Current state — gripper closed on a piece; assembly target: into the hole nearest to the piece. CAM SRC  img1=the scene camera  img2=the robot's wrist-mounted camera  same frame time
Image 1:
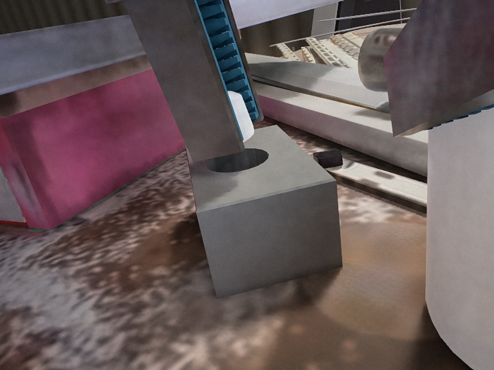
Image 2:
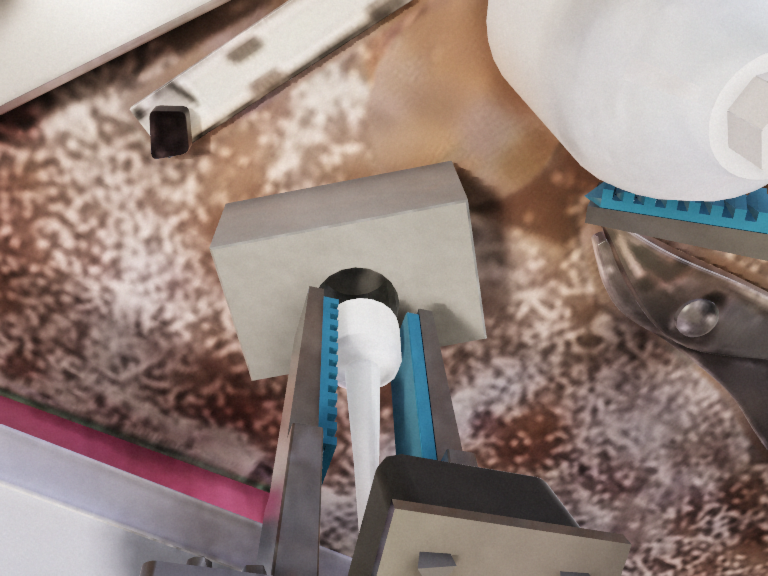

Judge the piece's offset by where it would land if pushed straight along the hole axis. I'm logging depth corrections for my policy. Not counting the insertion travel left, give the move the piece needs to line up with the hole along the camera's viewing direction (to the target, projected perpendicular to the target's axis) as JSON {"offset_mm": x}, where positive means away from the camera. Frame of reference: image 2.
{"offset_mm": -2}
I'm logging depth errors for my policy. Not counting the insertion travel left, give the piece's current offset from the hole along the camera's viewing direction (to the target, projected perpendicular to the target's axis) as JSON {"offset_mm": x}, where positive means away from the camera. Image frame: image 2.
{"offset_mm": 2}
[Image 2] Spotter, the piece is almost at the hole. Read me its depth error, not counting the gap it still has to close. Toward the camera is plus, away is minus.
-2 mm
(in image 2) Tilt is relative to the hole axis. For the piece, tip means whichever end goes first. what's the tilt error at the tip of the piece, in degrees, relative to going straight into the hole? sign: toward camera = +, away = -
+10°
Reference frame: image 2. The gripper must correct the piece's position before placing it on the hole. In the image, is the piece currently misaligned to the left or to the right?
To the right
